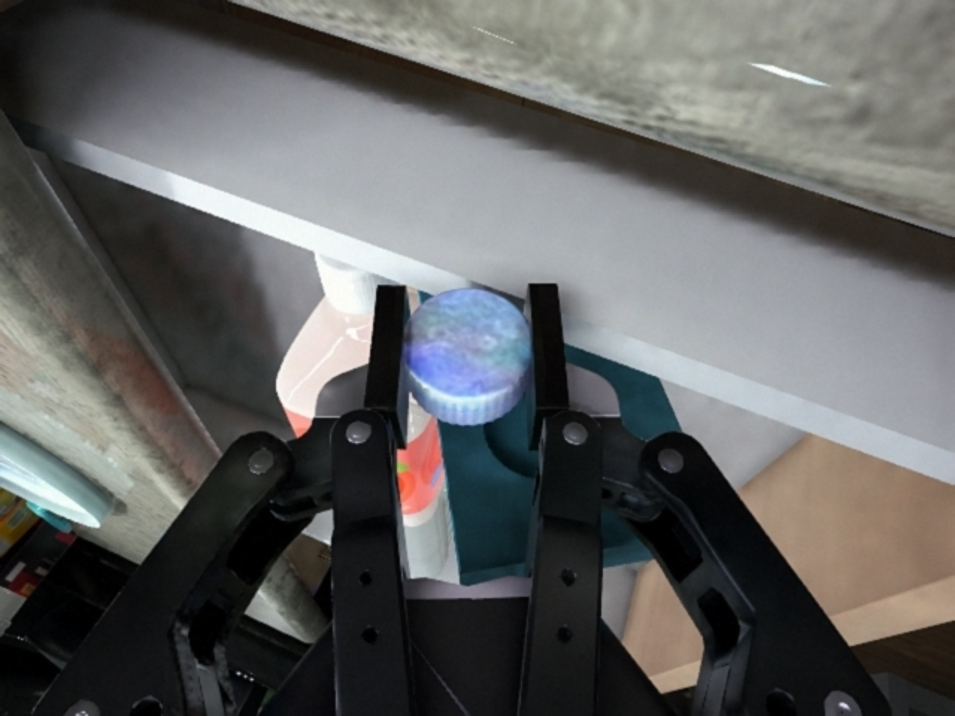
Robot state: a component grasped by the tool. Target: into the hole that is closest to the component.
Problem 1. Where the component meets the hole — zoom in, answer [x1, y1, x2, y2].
[270, 250, 670, 650]
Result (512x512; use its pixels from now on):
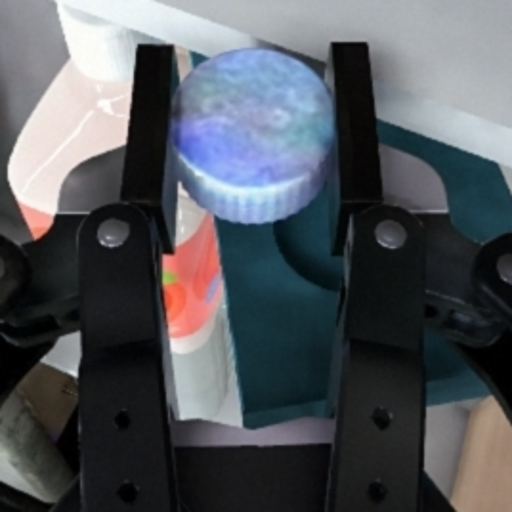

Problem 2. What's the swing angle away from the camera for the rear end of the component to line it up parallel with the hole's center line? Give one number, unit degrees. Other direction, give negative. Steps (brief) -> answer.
If it were straight, the component would be seen about 36° from end-on
It's seen about 29° from end-on
Its rear end leans 36 - 29 = 7° toward the camera, so its leading end points away from the camera
Answer: +7

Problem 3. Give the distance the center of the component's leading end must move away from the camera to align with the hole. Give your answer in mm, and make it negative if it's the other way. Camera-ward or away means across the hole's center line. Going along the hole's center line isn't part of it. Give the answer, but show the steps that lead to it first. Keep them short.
Leading end at (253, 151), hole at (347, 223)
Gap along the axis ≈ 23.9 mm
Pushed straight in, it lands at (255, 211)
Its miss has a component of 6.1 px away from the camera
Scale that way ≈ 3.75 px/mm
Offset = 6.1 / 3.75 = 1.6 mm
Answer: -1.6

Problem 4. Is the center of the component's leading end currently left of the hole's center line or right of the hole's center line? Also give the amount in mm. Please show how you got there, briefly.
Leading end at (253, 151), hole at (347, 223)
Gap along the axis ≈ 23.9 mm
Pushed straight in, it lands at (255, 211)
Its miss has a component of 92.9 px left
Scale that way ≈ 4.35 px/mm
Offset = 92.9 / 4.35 = 21.4 mm
Answer: 21.4 mm left

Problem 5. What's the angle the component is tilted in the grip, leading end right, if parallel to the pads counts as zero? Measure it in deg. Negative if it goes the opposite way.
0
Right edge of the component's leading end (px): (333, 157)
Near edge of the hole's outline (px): (347, 293)
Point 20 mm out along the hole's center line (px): (355, 174)
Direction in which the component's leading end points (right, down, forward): [-0.01, 0.50, 0.87]
